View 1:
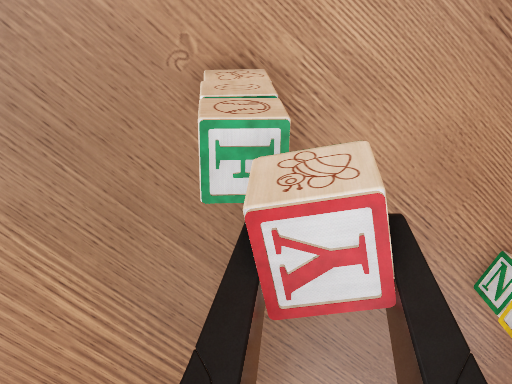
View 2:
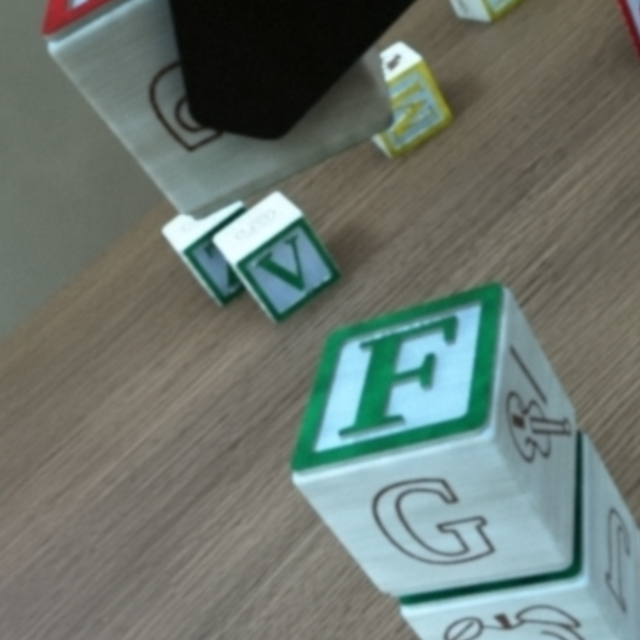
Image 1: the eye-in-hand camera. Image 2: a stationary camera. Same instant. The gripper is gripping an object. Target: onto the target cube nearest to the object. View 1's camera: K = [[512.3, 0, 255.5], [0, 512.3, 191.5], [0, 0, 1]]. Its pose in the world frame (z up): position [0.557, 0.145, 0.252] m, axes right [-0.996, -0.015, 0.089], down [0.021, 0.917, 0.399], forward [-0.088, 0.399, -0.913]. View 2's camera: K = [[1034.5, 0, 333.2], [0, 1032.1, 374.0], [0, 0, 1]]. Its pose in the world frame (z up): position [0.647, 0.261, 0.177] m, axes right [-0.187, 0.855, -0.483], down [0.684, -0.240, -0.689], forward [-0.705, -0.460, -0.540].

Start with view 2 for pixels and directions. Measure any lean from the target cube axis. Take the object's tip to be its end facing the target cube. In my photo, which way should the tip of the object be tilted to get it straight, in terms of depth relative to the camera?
Toward the camera

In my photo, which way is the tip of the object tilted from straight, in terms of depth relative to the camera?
Away from the camera

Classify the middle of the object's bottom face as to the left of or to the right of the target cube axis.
Right

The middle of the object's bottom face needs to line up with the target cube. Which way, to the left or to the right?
Left

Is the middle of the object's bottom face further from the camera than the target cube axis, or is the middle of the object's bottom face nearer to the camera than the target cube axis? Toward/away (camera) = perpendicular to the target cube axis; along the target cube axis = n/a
Further

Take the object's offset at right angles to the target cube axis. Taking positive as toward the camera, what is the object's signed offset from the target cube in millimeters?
-16.1 mm

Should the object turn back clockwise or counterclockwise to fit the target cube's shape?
clockwise

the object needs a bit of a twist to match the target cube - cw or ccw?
cw
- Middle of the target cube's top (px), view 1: (244, 162)
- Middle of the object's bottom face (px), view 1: (317, 198)
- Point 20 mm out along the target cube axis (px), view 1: (249, 186)
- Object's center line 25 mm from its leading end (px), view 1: (321, 249)
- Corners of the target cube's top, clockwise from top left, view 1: (198, 119), (290, 119), (287, 202), (201, 204)
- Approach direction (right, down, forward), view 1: [-0.09, -0.40, 0.91]
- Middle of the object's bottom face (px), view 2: (285, 112)
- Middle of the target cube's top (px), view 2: (397, 373)
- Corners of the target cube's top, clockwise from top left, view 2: (327, 332), (502, 279), (485, 426), (286, 473)
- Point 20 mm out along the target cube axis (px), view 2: (326, 265)
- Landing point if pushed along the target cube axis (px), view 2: (400, 299)
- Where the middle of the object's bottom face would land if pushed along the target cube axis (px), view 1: (297, 155)
